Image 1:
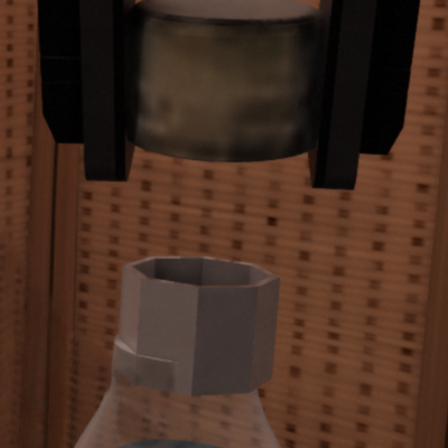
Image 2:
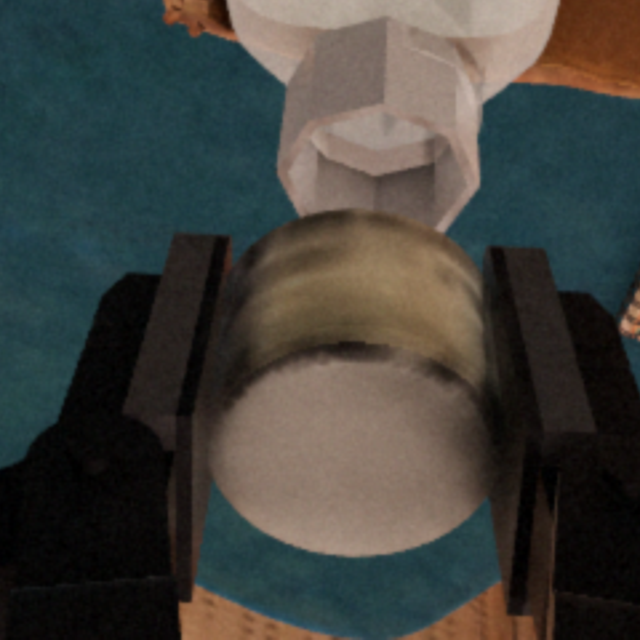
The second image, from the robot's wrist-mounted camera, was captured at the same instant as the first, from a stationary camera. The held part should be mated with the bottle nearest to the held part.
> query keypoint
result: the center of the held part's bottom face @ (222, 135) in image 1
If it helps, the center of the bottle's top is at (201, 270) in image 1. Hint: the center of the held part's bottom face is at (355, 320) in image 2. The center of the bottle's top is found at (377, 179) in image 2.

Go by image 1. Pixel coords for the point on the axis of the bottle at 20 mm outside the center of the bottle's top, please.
(208, 152)
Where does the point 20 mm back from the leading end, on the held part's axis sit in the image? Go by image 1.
(226, 14)
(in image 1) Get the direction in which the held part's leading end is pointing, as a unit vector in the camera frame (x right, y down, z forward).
[-0.03, 0.94, 0.34]
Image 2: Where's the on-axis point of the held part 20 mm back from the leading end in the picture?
(354, 449)
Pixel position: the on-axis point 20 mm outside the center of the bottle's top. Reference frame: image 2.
(373, 298)
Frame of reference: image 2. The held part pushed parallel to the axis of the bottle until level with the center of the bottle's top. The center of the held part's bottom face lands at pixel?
(361, 181)
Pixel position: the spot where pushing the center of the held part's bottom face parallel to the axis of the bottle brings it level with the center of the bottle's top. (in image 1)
(213, 270)
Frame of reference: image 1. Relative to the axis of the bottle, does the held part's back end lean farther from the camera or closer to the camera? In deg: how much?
Closer, 10 degrees
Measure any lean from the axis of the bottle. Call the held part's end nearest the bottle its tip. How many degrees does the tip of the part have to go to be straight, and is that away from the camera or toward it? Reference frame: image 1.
10°, toward the camera
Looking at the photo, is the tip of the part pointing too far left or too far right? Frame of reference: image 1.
It's pointing too far right.
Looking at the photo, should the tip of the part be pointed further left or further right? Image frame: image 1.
It should be pointed further left.
